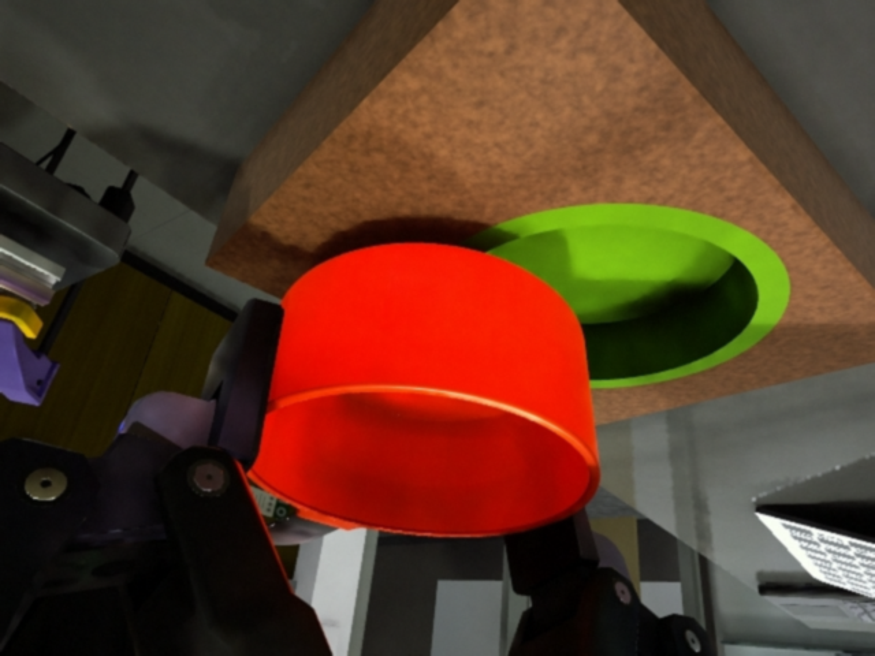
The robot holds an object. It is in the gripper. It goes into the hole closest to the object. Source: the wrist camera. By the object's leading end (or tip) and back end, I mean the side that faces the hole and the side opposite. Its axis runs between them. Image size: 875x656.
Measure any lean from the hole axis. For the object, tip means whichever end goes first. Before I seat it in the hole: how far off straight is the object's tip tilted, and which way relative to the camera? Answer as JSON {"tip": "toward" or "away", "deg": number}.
{"tip": "away", "deg": 7.8}
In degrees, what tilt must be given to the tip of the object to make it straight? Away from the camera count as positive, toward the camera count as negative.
-7.8°
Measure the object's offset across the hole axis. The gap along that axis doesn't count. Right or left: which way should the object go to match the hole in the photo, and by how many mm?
Right, 38.4 mm
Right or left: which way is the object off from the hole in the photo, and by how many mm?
Left, 38.4 mm
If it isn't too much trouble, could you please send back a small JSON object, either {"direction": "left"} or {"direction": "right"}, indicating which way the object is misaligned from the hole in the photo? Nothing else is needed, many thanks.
{"direction": "left"}
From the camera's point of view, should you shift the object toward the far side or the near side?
The far side
